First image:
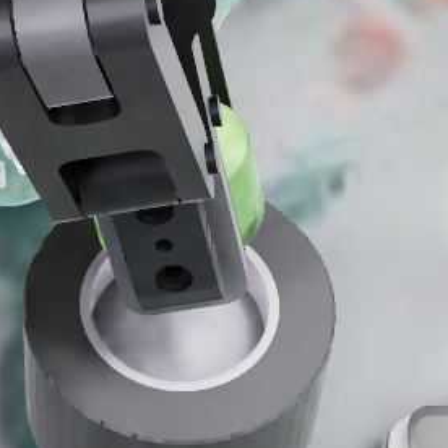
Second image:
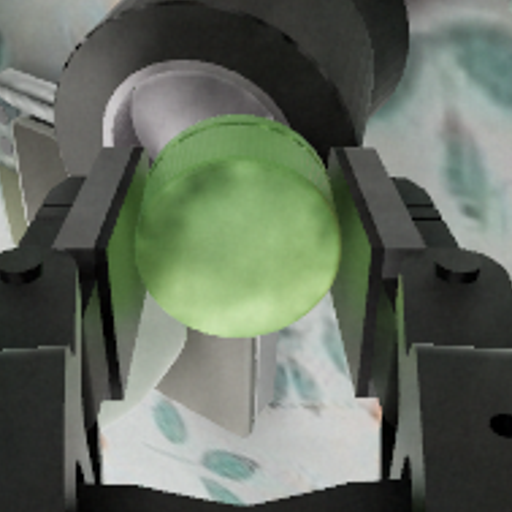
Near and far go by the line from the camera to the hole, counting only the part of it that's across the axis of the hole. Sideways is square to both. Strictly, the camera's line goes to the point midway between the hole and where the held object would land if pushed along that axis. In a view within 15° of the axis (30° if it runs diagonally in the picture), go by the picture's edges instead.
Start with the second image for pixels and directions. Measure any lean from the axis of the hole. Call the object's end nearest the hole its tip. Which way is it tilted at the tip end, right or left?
left
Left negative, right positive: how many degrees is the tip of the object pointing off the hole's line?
-9°
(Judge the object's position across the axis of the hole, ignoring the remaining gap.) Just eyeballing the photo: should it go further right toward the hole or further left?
It should go further left.
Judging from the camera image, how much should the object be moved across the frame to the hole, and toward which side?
10 mm toward the left
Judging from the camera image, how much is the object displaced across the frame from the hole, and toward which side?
10 mm toward the right
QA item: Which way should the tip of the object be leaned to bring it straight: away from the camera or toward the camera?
The tip should be leaned 16° toward the camera.
